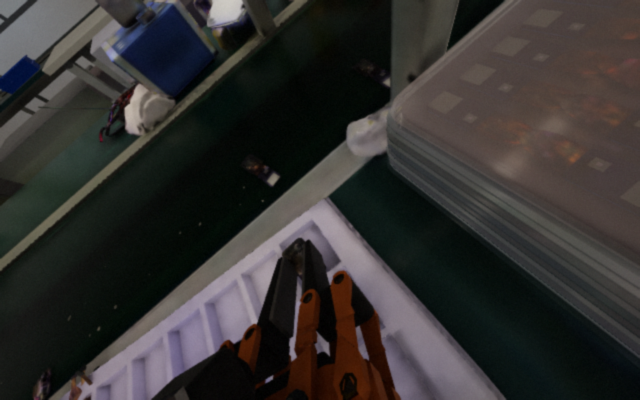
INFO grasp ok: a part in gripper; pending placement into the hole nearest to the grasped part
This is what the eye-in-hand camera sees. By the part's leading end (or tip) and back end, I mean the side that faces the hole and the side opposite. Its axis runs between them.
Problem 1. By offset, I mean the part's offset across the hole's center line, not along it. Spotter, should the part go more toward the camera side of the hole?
No

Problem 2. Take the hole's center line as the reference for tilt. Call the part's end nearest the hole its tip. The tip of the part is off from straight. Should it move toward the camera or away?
toward

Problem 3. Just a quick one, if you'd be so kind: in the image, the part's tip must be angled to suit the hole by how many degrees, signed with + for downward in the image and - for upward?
+16°

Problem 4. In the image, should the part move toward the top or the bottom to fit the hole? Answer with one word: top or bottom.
top

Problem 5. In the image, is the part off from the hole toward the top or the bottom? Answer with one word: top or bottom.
bottom

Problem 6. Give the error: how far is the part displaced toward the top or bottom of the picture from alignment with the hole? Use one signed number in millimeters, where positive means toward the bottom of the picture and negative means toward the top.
+8.7 mm

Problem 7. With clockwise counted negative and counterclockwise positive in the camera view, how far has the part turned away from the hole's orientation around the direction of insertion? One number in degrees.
+4°

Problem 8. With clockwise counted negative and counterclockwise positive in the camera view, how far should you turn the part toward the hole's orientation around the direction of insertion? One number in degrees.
-4°
